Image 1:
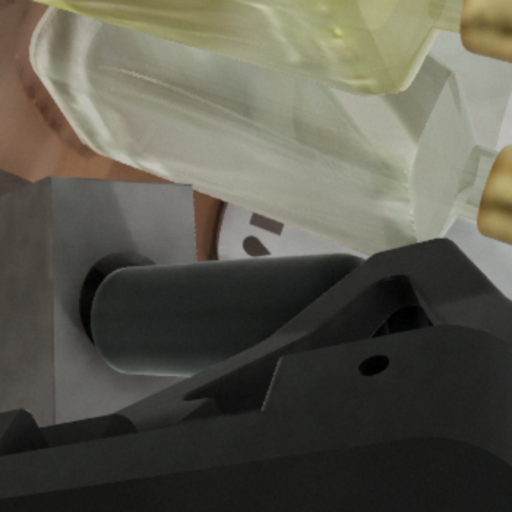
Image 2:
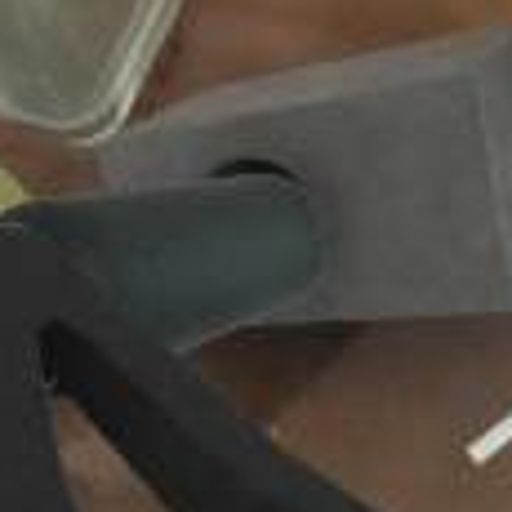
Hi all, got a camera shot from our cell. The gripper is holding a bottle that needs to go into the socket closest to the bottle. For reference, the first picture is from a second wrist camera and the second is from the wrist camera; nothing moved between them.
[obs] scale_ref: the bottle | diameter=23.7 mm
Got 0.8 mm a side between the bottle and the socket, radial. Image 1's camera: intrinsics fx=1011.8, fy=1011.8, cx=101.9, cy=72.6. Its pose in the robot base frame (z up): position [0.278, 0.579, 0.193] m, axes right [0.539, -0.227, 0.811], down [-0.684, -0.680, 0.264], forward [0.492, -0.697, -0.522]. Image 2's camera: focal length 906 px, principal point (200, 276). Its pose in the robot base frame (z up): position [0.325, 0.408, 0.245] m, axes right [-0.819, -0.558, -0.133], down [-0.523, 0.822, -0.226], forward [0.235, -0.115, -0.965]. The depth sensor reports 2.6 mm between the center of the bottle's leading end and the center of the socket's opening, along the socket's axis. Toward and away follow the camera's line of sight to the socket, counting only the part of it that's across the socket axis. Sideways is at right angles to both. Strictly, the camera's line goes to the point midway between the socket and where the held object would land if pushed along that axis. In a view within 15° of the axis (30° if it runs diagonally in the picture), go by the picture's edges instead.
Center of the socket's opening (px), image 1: (127, 306)
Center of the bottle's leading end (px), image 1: (125, 319)
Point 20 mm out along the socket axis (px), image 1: (171, 300)
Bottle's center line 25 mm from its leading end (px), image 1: (205, 319)
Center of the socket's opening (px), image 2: (254, 226)
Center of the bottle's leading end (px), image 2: (267, 241)
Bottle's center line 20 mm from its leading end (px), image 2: (213, 255)
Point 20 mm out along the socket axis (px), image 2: (201, 268)
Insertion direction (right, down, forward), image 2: [0.47, -0.38, 0.79]
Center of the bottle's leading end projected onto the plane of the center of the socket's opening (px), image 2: (273, 236)
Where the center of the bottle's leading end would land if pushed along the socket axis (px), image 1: (120, 320)
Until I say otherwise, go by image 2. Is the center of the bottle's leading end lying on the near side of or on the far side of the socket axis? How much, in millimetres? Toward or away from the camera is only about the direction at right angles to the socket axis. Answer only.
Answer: 2 mm to the near side
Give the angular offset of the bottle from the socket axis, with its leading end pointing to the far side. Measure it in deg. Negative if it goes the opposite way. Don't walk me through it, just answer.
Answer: 9
